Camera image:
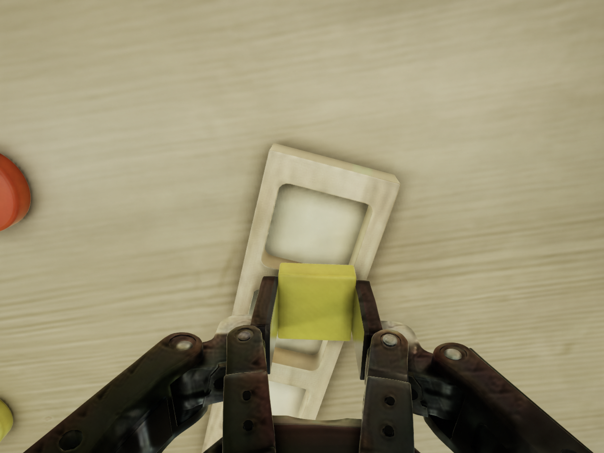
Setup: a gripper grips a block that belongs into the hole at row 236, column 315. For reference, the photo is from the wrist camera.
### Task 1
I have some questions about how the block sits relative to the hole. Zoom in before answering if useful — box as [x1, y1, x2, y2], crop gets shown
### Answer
[210, 110, 500, 400]
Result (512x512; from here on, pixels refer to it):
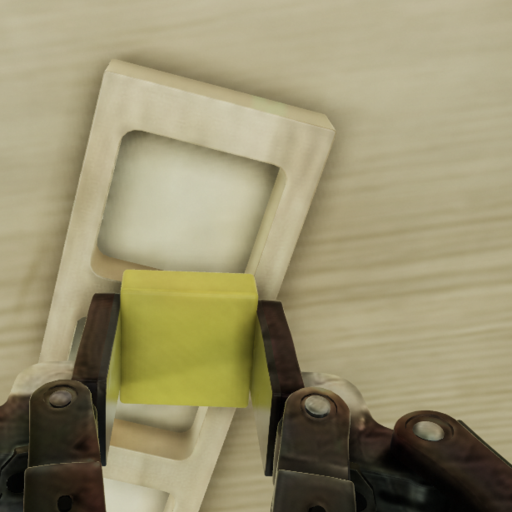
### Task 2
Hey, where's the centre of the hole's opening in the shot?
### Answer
(185, 223)
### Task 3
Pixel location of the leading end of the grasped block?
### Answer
(186, 326)
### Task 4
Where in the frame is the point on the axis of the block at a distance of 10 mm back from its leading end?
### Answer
(186, 349)
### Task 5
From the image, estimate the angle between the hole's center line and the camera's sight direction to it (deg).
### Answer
23.9
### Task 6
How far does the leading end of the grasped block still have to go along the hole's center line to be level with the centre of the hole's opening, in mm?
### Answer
3.2 mm
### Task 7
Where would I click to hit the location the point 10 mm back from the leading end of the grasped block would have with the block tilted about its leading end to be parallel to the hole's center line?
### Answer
(185, 349)
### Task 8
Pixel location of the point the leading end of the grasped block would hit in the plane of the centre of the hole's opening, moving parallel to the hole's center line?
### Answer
(186, 320)
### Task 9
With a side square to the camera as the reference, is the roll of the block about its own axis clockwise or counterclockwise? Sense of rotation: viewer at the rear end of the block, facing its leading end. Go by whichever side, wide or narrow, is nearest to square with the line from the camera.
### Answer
clockwise
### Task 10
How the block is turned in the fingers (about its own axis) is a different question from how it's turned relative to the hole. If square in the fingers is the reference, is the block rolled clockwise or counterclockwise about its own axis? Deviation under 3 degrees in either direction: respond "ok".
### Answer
ok
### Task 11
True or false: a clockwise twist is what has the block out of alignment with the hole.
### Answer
False
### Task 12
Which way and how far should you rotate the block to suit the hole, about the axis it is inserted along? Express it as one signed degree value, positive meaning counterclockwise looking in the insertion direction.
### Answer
-12.8°
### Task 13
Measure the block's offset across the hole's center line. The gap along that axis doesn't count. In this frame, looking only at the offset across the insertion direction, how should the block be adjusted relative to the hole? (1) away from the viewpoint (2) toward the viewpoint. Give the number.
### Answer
2
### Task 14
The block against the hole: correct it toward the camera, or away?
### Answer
toward the camera
